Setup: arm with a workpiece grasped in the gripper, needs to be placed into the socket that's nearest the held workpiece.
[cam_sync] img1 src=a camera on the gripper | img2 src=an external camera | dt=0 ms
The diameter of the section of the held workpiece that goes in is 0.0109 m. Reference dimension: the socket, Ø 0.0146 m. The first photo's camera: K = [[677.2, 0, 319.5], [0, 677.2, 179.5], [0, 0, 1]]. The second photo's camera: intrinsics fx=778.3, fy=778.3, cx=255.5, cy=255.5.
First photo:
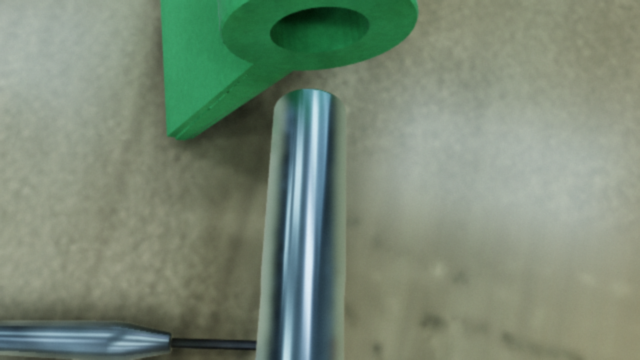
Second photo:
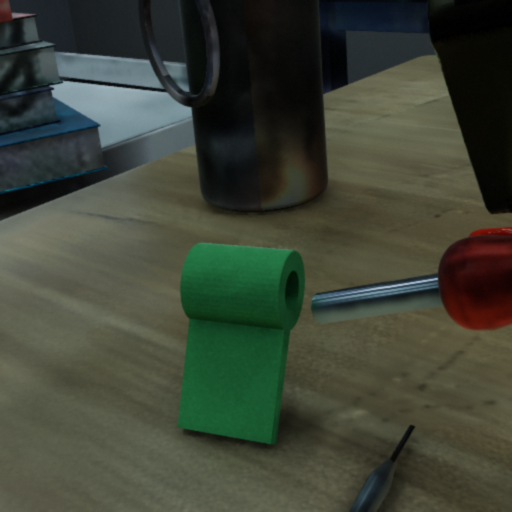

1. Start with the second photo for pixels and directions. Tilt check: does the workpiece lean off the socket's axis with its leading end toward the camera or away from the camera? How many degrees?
15.9° away
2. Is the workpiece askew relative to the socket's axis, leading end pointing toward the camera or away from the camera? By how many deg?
15.9° away
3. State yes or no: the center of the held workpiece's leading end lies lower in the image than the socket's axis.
yes
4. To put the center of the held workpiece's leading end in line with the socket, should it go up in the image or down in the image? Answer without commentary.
up
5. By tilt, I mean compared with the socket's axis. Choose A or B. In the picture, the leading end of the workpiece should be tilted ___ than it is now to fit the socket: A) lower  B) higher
B
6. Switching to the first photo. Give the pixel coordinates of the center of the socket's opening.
(319, 31)
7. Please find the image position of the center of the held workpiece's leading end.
(310, 110)
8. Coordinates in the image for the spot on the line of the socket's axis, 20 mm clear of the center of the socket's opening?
(334, 163)
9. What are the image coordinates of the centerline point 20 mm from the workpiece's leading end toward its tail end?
(306, 229)
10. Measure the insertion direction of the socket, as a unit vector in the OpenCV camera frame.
[-0.10, -0.97, 0.24]
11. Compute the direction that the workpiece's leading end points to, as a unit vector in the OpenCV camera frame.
[0.02, -0.84, 0.54]
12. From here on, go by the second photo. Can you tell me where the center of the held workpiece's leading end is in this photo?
(318, 308)
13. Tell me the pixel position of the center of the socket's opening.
(292, 290)
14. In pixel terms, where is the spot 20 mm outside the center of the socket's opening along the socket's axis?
(347, 296)
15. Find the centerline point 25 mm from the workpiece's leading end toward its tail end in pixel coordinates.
(382, 298)
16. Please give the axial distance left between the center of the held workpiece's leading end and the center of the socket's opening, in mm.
10.4
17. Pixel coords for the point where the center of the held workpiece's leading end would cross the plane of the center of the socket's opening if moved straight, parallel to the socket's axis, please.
(290, 305)
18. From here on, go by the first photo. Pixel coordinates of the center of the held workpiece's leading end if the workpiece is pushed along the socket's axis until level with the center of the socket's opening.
(303, 46)
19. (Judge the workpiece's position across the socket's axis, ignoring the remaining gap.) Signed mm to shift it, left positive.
-2.6 mm
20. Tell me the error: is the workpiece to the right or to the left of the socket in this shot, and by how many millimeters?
To the left, 2.6 millimeters
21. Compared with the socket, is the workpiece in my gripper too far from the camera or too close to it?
It's too far from the camera.
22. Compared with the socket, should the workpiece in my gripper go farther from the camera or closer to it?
It should go closer to the camera.
